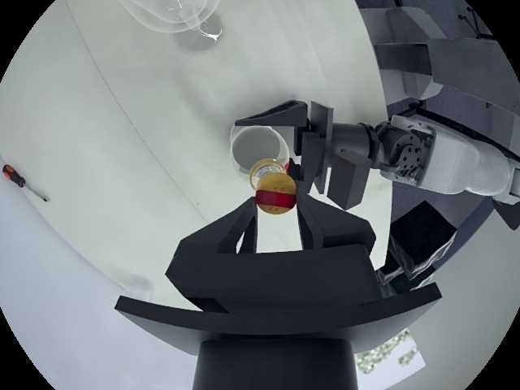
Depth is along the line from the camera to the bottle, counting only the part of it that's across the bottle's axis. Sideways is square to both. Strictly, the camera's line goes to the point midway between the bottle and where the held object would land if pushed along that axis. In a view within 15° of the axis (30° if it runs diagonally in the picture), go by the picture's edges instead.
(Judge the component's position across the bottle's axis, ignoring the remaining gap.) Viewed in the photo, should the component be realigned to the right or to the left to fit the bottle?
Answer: Left

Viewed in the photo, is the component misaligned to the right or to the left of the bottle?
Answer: Right

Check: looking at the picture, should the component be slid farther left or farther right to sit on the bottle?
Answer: Farther left

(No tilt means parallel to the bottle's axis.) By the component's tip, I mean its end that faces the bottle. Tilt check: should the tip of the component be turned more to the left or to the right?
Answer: left
